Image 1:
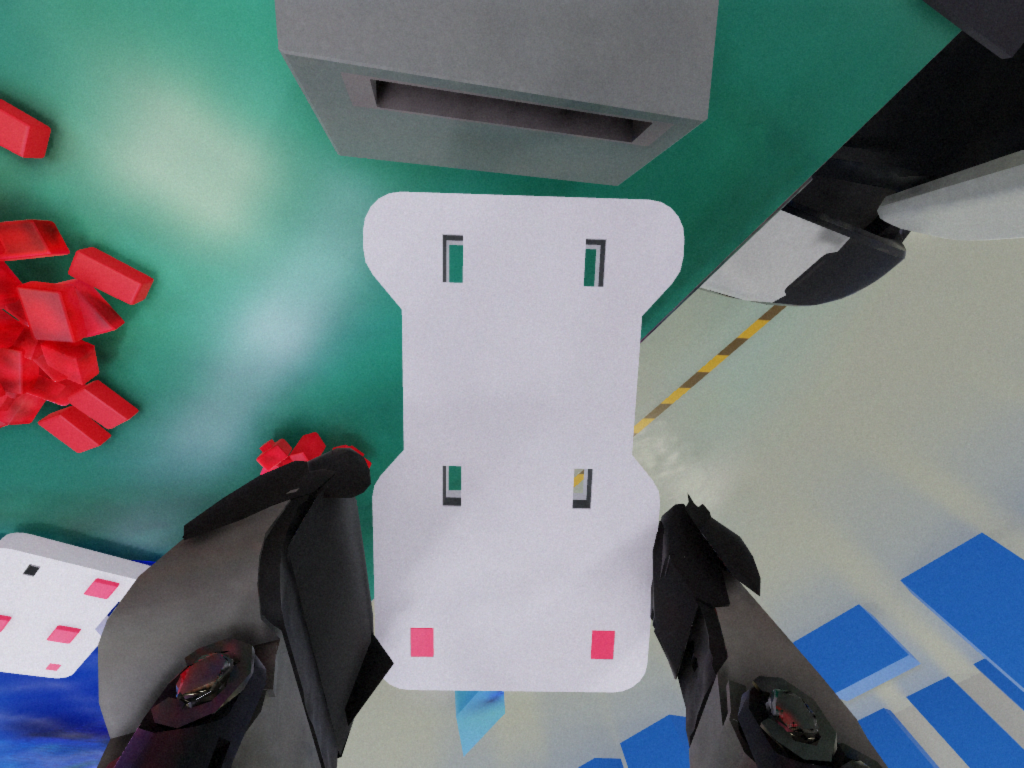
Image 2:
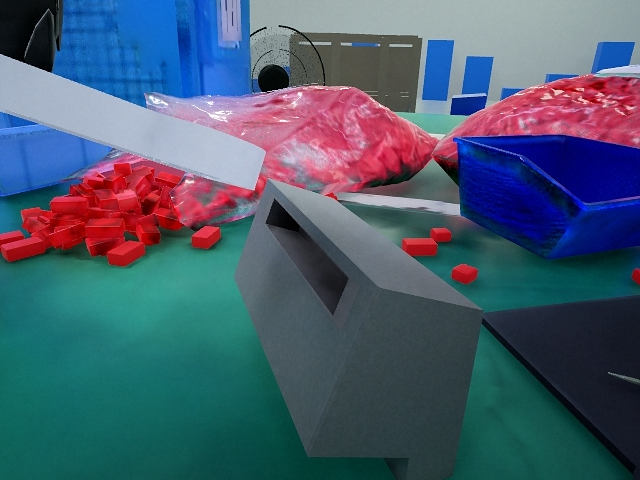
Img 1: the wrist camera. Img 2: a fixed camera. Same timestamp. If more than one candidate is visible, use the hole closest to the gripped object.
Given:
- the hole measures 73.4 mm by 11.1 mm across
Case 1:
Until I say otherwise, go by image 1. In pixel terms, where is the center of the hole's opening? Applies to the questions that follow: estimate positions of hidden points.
(518, 115)

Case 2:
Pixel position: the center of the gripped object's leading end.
(524, 203)

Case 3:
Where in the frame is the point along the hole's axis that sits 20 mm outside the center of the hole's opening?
(517, 195)

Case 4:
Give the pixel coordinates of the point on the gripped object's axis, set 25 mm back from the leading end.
(521, 312)

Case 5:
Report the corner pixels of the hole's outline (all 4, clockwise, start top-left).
(369, 79), (653, 122), (631, 142), (376, 107)

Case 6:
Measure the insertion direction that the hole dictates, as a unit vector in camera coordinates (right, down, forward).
[0.02, -0.99, -0.16]

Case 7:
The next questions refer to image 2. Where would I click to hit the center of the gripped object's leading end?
(232, 168)

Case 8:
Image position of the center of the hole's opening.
(297, 244)

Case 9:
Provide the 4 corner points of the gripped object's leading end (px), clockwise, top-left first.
(216, 154), (270, 152), (258, 191), (208, 179)

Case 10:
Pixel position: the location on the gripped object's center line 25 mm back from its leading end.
(145, 138)

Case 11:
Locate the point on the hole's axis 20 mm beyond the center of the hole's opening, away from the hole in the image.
(240, 230)

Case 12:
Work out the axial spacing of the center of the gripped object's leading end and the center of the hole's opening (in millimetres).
27.7

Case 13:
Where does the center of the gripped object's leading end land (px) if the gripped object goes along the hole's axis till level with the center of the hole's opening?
(314, 193)

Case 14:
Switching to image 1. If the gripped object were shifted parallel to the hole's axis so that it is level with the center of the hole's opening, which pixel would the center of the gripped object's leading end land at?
(528, 69)

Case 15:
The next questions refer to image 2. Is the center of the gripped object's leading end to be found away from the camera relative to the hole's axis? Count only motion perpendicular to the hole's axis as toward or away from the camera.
No

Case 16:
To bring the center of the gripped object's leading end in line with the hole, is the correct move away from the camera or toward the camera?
Away

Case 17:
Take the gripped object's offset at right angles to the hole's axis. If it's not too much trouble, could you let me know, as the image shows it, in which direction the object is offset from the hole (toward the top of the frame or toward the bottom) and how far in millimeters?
Toward the top of the frame, 17.5 mm

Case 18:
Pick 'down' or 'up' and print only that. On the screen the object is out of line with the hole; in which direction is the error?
up

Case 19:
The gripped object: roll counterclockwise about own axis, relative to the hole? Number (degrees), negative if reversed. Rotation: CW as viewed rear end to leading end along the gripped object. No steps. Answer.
+11.6

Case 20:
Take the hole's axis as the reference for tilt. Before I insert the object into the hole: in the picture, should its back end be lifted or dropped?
Dropped

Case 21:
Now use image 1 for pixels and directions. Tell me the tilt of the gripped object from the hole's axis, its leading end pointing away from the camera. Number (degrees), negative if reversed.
+1.8

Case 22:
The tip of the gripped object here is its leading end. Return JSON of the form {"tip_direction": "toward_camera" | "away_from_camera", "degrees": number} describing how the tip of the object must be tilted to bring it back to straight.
{"tip_direction": "toward_camera", "degrees": 1.8}
